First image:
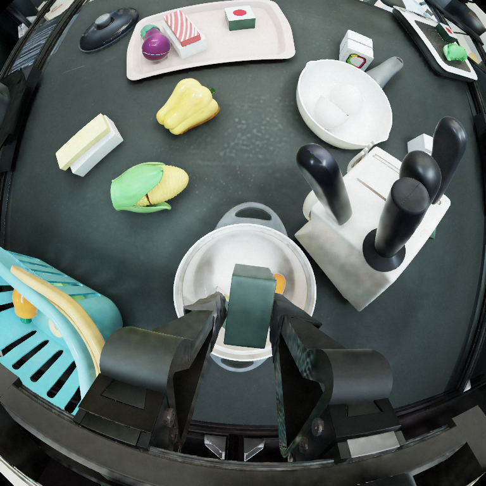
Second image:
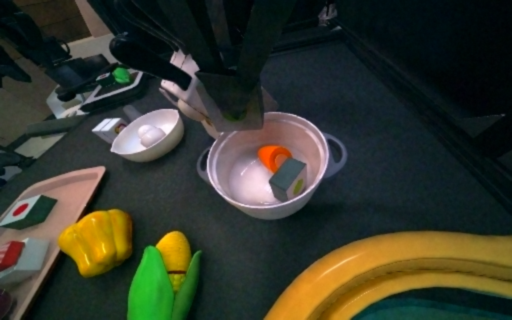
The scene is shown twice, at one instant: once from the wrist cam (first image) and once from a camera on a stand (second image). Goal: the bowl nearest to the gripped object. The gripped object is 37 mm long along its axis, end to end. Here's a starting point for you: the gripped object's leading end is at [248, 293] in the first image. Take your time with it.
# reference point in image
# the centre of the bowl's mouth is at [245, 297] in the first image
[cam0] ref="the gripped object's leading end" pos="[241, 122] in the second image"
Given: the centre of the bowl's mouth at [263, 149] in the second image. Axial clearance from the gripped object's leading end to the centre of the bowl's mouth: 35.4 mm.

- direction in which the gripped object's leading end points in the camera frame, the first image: [0.01, -0.06, 1.00]
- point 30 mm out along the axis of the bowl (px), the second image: [258, 125]
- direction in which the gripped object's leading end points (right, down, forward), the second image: [0.16, 0.59, 0.79]
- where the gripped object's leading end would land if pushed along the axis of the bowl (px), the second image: [250, 150]
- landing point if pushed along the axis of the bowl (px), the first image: [246, 282]

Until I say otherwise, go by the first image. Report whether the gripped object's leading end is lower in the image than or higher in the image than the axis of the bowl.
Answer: higher

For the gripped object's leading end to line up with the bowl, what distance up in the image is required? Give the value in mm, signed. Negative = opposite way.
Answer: -13

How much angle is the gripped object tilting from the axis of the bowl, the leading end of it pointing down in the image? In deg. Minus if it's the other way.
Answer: -1.6

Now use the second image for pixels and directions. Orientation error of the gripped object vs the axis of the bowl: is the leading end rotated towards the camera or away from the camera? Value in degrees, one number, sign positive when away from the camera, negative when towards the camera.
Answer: +0.9
